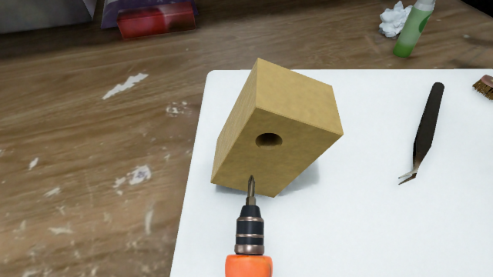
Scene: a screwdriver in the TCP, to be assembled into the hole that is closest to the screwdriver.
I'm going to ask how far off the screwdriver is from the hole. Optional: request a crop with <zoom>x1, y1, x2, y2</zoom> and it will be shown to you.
<zoom>140, 57, 360, 277</zoom>
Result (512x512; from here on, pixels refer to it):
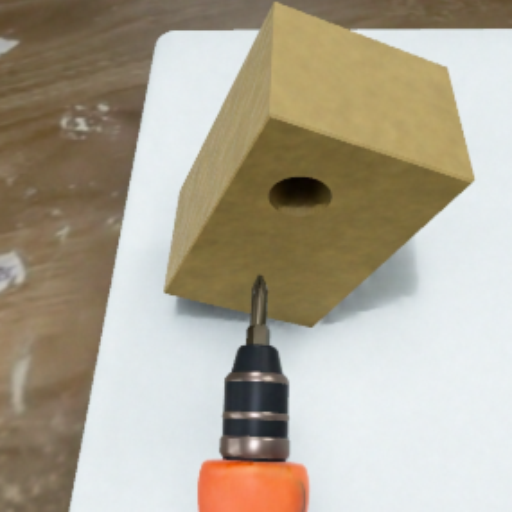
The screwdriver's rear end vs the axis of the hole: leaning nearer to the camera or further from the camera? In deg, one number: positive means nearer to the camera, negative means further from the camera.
-17
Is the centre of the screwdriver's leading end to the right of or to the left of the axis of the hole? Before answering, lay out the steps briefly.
Leading end at (260, 275), hole at (299, 197)
Gap along the axis ≈ 13.2 mm
Pushed straight in, it lands at (262, 217)
Its miss has a component of 36.6 px to the left
Scale that way ≈ 5.23 px/mm
Offset = 36.6 / 5.23 = 7.0 mm
So: left
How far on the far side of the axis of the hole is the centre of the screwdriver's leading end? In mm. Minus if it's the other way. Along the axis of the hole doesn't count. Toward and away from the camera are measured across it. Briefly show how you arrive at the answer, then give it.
Leading end at (260, 275), hole at (299, 197)
Gap along the axis ≈ 13.2 mm
Pushed straight in, it lands at (262, 217)
Its miss has a component of 21.1 px further from the camera
Scale that way ≈ 3.17 px/mm
Offset = 21.1 / 3.17 = 6.7 mm
So: 6.7
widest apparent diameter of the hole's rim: 63 px
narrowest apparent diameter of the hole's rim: 39 px
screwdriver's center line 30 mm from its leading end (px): (254, 454)
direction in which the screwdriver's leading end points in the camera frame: [0.04, -0.92, 0.38]
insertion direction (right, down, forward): [0.05, -0.77, 0.63]
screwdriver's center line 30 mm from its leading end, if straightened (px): (252, 446)
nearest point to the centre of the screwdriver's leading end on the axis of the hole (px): (300, 256)
